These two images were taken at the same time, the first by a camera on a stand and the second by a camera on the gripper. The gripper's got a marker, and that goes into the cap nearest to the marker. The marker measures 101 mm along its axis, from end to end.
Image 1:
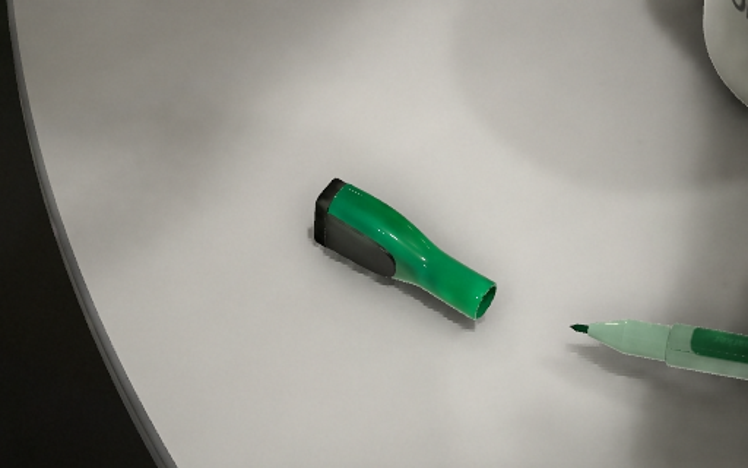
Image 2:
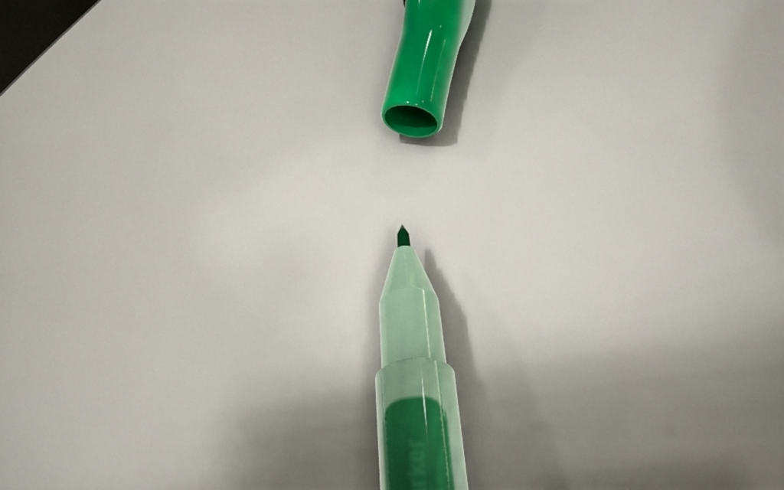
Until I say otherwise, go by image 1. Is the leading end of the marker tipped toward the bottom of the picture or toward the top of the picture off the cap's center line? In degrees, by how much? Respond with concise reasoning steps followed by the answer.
Leading end at (568,326)
30 mm back along its center line: (692,347)
If it were straight, that would be at (677,388)
The difference has a component of 42.9 px toward the top of the picture
At about 4.28 px/mm, that's 42.9 / 4.28 = 10.0 mm
Its rear end leans asin(10.0 / 30) = 19° that way, so its leading end points toward the bottom of the picture
Answer: 19° down
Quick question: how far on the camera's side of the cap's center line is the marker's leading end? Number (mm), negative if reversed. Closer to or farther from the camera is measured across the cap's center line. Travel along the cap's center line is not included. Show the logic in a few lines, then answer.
Image 1: leading end at (568,326), cap at (485,302)
Image 2: leading end at (402,224), cap at (410,121)
Let g be the gap along the axis, d the offset away from image 1's camera, and s the offset downward in image 1
s ≈ -4.9 mm
In image 1 it looks 19.8 mm out along the axis: 0.97 g + 0.25 d = 19.8
In image 2 it looks 2.0 mm across the axis (right is positive): 0.74 d - 0.67 s = 2.0
Solving: g = 20.9 mm, d = -1.7 mm
Answer: 1.7
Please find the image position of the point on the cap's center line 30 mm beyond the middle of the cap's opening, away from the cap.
(592,363)
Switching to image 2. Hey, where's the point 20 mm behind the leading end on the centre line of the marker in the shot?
(412,342)
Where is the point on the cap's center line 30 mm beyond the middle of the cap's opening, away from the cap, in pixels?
(374,287)
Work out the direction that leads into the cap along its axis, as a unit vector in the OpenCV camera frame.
[0.19, -0.90, 0.38]
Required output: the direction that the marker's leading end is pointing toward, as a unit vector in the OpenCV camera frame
[-0.06, -0.81, 0.59]
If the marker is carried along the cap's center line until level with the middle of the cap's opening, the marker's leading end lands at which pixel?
(426,108)
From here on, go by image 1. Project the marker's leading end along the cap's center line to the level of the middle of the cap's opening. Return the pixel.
(494,283)
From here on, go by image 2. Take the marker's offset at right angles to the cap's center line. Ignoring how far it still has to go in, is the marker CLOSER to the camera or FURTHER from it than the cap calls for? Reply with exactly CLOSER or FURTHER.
CLOSER
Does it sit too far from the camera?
No.
